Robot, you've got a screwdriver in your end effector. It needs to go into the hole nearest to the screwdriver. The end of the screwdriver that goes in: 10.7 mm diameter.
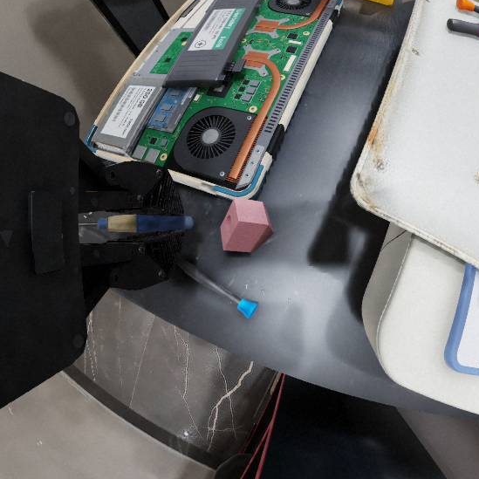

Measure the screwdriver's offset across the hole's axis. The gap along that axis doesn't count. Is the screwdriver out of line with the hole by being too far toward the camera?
No
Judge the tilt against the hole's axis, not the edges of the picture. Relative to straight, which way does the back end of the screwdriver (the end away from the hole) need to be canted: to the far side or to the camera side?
Far side
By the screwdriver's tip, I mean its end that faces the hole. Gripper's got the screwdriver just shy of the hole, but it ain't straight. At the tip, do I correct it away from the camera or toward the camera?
Toward
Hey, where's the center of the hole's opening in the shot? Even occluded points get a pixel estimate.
[228, 223]
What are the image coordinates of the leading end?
[193, 222]
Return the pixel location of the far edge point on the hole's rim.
[225, 223]
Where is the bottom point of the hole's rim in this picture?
[227, 232]
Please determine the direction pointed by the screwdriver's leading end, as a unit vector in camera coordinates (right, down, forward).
[0.87, -0.03, 0.49]
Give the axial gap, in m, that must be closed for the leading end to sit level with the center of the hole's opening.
0.026 m
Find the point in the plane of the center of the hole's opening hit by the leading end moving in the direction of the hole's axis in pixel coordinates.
[224, 226]
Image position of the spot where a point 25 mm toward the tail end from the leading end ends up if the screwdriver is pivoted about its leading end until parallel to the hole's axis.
[161, 219]
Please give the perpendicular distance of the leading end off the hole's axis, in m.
0.008
